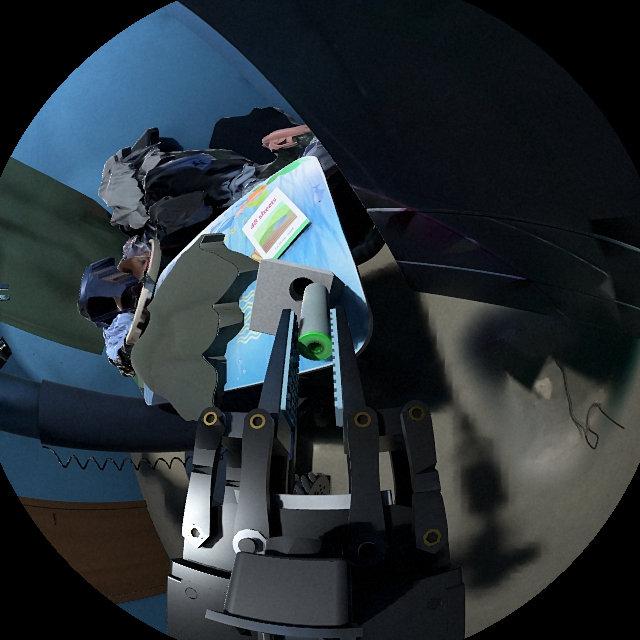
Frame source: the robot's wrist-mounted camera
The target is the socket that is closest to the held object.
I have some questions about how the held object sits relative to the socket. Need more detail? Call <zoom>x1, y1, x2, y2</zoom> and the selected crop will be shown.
<zoom>270, 260, 380, 370</zoom>
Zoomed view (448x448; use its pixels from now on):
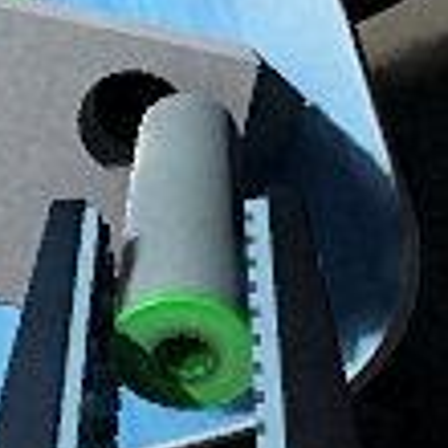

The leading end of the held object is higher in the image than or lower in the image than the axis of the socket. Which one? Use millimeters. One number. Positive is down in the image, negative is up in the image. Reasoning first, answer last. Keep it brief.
Leading end at (189, 132), socket at (134, 123)
Gap along the axis ≈ 6.6 mm
Pushed straight in, it lands at (189, 127)
Its miss has a component of 4.1 px down in the image
Scale that way ≈ 5.0 px/mm
Offset = 4.1 / 5.0 = 0.8 mm
So: 0.8

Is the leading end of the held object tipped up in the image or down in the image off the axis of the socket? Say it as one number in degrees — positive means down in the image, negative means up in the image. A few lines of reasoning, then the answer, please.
Leading end at (189, 132)
50 mm back along its center line: (182, 280)
If it were straight, that would be at (188, 190)
The difference has a component of 94.0 px down in the image
At about 6.71 px/mm, that's 94.0 / 6.71 = 14.0 mm
Its tail end leans asin(14.0 / 50) = 16° that way, so its leading end points up in the image
So: -16
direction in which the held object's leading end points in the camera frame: [0.01, -0.53, 0.85]
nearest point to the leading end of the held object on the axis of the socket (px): (132, 128)
